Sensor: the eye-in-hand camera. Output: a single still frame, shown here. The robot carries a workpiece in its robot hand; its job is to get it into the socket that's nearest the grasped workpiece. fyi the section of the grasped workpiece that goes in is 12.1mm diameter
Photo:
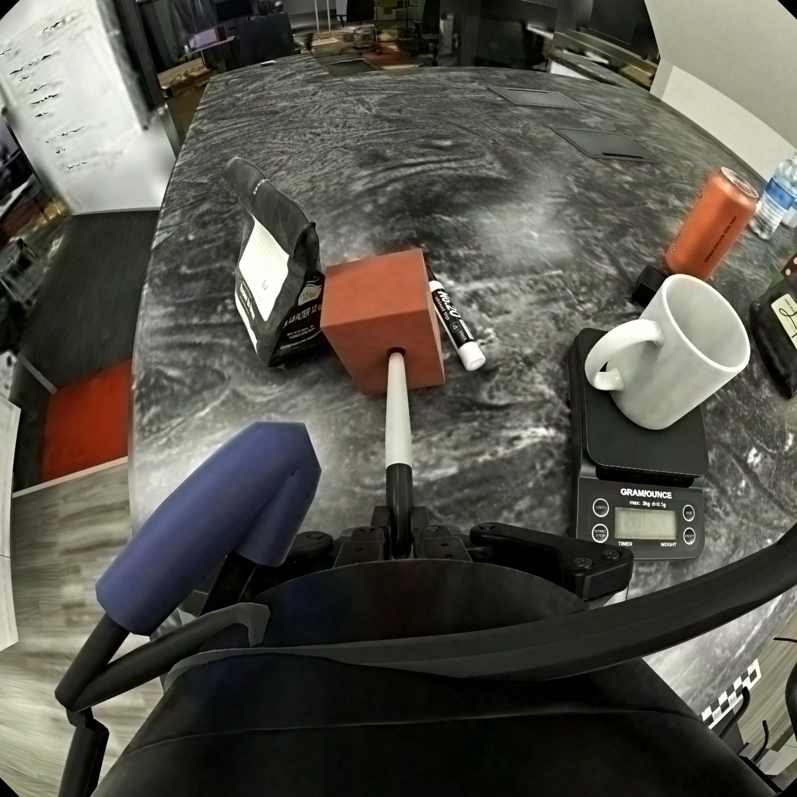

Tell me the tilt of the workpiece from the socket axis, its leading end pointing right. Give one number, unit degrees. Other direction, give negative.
1
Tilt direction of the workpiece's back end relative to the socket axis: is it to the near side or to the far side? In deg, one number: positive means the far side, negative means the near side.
-14
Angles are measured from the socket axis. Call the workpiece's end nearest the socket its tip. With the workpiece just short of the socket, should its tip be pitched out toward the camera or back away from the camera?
Out toward the camera
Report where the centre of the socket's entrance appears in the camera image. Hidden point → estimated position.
(395, 352)
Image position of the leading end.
(396, 355)
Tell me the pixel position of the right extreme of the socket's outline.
(405, 352)
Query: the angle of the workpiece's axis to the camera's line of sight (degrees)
42
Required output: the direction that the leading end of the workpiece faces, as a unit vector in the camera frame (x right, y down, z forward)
[-0.02, -0.75, 0.66]
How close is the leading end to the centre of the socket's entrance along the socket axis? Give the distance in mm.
1.7 mm
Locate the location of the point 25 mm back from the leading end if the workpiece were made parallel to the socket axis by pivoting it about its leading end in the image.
(397, 388)
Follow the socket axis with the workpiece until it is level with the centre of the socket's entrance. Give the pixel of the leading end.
(396, 353)
